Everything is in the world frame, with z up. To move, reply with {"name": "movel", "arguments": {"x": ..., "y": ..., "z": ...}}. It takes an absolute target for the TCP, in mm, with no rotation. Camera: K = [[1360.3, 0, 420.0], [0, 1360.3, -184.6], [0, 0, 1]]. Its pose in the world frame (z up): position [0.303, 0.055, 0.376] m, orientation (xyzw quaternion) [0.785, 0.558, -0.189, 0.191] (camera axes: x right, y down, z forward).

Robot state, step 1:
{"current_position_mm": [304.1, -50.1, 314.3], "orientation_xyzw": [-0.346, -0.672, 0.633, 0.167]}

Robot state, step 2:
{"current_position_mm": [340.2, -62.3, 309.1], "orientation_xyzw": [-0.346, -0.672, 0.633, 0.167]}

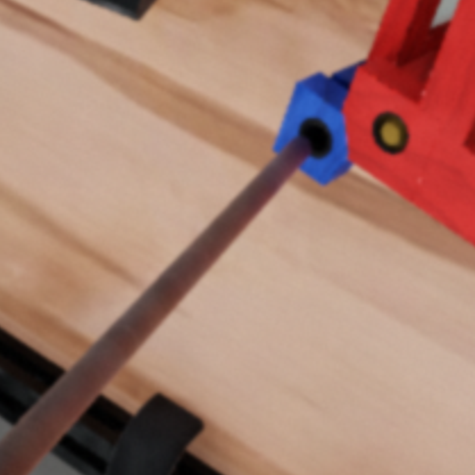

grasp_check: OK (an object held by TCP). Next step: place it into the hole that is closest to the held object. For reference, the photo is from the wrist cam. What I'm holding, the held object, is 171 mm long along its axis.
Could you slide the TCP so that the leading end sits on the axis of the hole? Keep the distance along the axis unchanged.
{"name": "movel", "arguments": {"x": 340.3, "y": -62.5, "z": 309.1}}
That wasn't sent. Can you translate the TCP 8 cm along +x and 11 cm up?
{"name": "movel", "arguments": {"x": 420.2, "y": -62.3, "z": 419.1}}
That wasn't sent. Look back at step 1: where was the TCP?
[304.1, -50.1, 314.3]
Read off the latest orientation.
[-0.346, -0.672, 0.633, 0.167]
